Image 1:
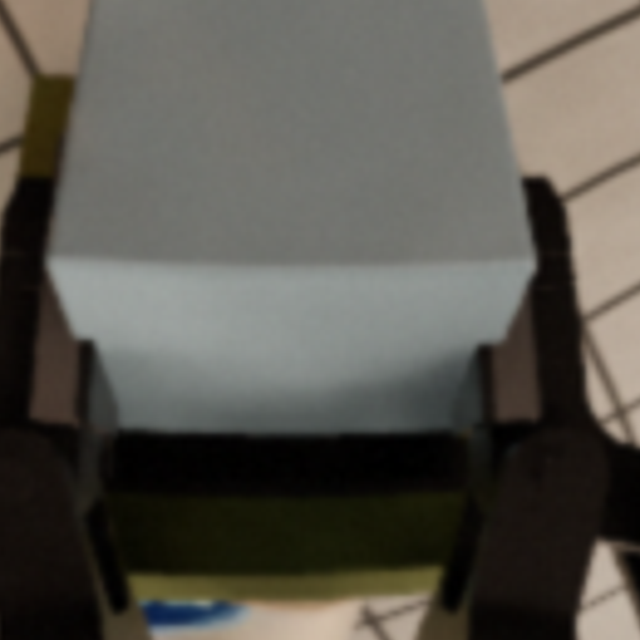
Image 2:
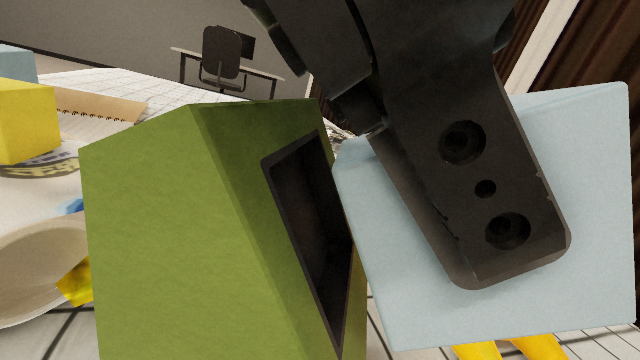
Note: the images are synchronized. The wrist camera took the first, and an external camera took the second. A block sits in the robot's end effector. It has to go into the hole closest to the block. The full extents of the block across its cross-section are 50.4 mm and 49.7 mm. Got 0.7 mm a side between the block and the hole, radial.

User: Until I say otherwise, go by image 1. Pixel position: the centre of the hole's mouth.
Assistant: [276, 333]
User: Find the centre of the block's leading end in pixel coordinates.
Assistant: [284, 285]
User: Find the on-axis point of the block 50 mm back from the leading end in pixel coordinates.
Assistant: [287, 84]
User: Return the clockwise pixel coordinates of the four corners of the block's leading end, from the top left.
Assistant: [134, 150], [430, 148], [464, 431], [107, 434]
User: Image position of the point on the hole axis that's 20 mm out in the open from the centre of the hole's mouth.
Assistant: [288, 275]
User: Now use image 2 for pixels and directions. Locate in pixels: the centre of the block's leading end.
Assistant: [360, 223]
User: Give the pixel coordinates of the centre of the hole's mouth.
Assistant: [326, 219]
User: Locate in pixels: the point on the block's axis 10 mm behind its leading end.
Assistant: [391, 215]
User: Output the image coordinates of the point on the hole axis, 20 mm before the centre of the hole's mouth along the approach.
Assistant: [387, 207]
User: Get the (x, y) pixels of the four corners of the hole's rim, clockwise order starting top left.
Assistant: [268, 169], [317, 133], [352, 242], [339, 352]
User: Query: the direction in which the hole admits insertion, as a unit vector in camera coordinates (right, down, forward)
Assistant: [-0.93, 0.23, 0.28]
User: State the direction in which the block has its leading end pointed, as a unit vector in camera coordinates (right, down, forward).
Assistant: [-0.94, 0.27, 0.20]
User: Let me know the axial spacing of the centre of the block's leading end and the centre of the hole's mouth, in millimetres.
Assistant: 11 mm
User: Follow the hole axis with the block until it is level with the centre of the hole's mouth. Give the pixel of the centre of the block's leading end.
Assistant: [329, 229]
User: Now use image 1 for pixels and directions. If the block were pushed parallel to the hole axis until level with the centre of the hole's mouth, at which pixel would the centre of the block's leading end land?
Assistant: [279, 315]
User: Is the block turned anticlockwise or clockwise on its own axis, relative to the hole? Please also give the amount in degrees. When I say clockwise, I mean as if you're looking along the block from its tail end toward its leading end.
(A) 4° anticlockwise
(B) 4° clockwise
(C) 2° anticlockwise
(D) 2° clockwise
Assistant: D
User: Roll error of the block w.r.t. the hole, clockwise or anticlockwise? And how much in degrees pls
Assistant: clockwise, 2°
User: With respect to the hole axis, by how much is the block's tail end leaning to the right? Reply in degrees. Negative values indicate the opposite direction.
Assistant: -4
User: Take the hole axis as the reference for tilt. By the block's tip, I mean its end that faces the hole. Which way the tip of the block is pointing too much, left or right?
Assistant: It points too much to the right.
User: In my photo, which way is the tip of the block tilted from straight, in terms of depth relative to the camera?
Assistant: Away from the camera
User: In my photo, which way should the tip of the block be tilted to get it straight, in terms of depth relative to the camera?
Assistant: Toward the camera
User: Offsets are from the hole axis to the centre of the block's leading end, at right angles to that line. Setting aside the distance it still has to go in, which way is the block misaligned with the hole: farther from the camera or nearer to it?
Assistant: Farther
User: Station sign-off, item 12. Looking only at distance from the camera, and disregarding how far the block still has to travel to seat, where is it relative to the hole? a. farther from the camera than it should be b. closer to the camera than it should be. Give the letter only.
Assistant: a
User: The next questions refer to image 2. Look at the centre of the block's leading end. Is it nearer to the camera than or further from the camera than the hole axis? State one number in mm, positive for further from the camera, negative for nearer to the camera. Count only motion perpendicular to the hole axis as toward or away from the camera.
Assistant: 1
